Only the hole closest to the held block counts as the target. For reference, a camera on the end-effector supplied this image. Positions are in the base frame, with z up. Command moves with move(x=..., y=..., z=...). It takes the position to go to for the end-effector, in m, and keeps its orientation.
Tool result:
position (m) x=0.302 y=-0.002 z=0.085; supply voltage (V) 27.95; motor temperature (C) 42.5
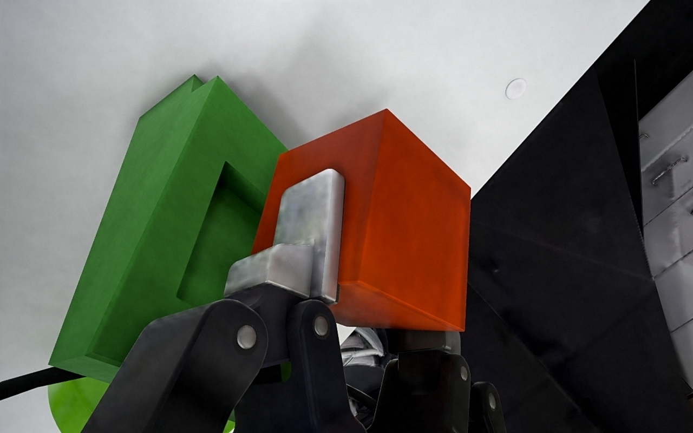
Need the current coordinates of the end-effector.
x=0.302 y=-0.002 z=0.085
